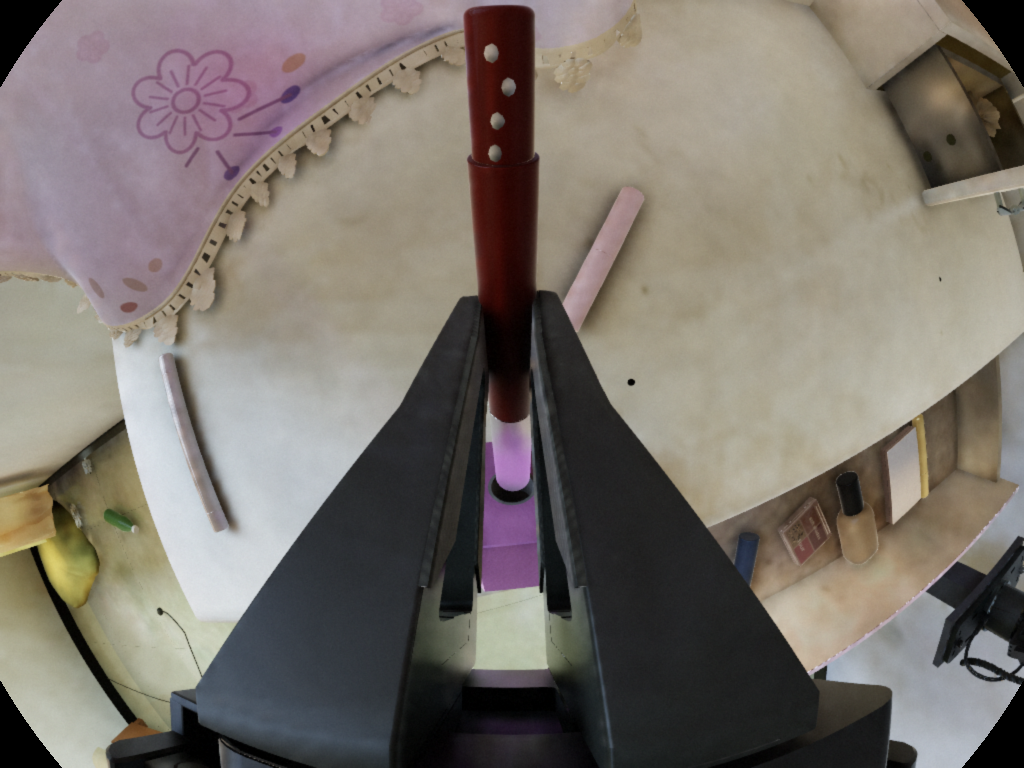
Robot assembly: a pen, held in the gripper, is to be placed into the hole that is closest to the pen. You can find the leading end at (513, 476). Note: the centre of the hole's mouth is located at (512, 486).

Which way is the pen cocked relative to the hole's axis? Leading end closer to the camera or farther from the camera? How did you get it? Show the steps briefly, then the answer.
If it were straight, the pen would be seen about 42° from end-on
It's seen about 27° from end-on
Its rear end leans 42 - 27 = 15° closer to the camera, so its leading end points farther from the camera
=> Farther

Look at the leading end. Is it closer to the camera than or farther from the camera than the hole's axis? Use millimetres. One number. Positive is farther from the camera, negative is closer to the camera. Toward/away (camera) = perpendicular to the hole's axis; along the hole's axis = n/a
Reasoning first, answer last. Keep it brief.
Leading end at (513, 476), hole at (512, 486)
Gap along the axis ≈ 5.1 mm
Pushed straight in, it lands at (513, 486)
Its miss has a component of 0.5 px closer to the camera
Scale that way ≈ 2.15 px/mm
Offset = 0.5 / 2.15 = 0.2 mm
=> -0.2

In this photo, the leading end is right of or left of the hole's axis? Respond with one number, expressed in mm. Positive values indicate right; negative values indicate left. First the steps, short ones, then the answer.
Leading end at (513, 476), hole at (512, 486)
Gap along the axis ≈ 5.1 mm
Pushed straight in, it lands at (513, 486)
Its miss has a component of 1.1 px right
Scale that way ≈ 2.85 px/mm
Offset = 1.1 / 2.85 = 0.4 mm
=> +0.4

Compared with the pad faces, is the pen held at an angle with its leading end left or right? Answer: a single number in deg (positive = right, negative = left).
0

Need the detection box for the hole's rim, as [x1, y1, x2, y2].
[491, 470, 533, 502]

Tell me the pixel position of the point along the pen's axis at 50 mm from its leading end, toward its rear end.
(510, 382)

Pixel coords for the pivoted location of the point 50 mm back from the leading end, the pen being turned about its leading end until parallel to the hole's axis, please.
(506, 349)

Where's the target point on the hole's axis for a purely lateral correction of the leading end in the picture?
(511, 476)

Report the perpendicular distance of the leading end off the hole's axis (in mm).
0.5 mm
